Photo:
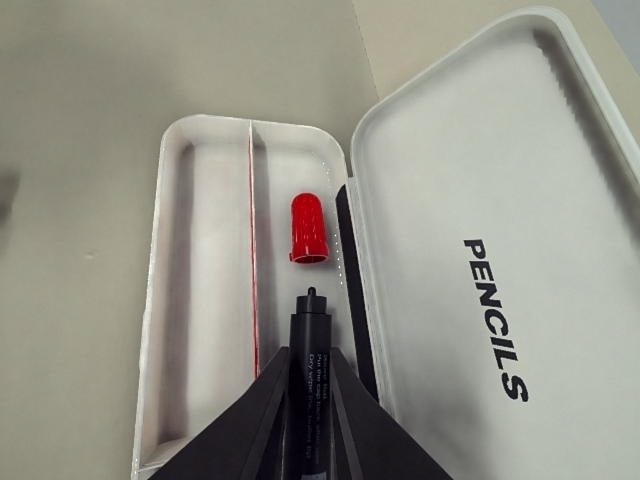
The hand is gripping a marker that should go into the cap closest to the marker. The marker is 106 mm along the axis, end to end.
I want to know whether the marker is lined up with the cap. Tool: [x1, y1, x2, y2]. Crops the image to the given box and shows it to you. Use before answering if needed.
[170, 180, 400, 410]
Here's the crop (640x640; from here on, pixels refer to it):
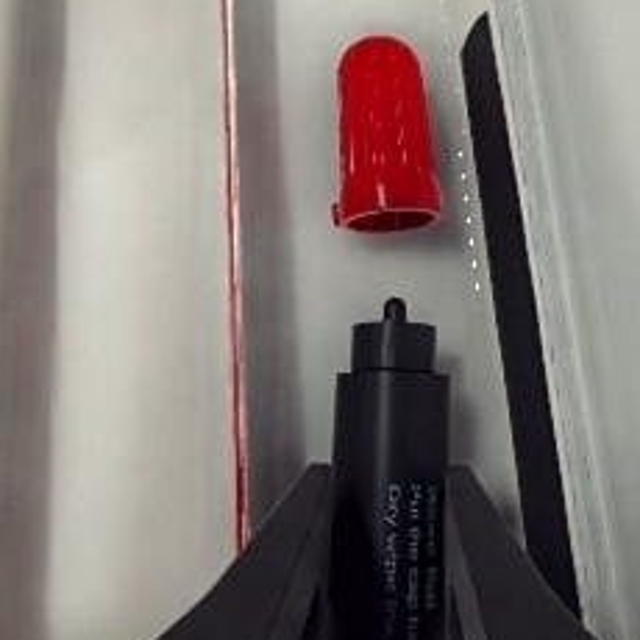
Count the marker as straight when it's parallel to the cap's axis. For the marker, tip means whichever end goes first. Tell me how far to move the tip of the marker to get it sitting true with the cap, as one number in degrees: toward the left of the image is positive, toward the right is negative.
6°
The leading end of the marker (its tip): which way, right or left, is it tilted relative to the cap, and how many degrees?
Right, 6°
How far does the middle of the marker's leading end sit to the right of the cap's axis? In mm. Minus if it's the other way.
-0.4
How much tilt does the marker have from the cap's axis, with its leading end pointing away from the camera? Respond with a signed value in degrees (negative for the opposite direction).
2
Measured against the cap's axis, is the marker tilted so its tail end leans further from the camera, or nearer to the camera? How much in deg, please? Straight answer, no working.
Nearer, 2°
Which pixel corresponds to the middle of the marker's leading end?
(395,296)
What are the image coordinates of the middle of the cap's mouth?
(391,221)
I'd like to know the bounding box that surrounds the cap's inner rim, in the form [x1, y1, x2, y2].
[347, 210, 434, 232]
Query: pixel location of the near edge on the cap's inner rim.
(390,211)
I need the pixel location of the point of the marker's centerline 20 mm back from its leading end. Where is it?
(391,426)
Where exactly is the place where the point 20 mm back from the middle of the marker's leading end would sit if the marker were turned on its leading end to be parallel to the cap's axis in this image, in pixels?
(406,425)
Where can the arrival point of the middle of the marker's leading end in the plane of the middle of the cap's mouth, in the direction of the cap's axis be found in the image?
(388,218)
